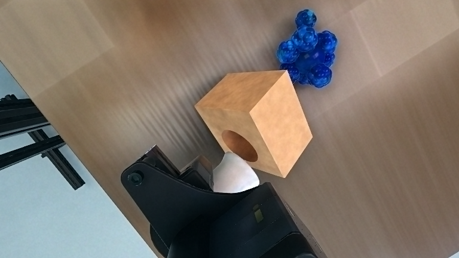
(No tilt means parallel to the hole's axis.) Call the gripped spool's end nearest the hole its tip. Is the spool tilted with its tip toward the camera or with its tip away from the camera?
It's tilted 4.4° with its tip toward the camera.

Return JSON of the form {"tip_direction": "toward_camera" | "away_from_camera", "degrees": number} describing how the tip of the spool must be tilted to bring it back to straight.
{"tip_direction": "away_from_camera", "degrees": 4.4}

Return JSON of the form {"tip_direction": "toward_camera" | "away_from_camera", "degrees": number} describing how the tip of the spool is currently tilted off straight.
{"tip_direction": "toward_camera", "degrees": 4.4}

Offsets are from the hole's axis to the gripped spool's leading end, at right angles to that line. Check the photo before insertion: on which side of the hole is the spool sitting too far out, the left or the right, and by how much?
The right, 10.6 mm

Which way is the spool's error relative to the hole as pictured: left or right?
Right

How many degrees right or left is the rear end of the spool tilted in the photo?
5.9° left.

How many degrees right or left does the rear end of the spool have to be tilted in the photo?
5.9° right.
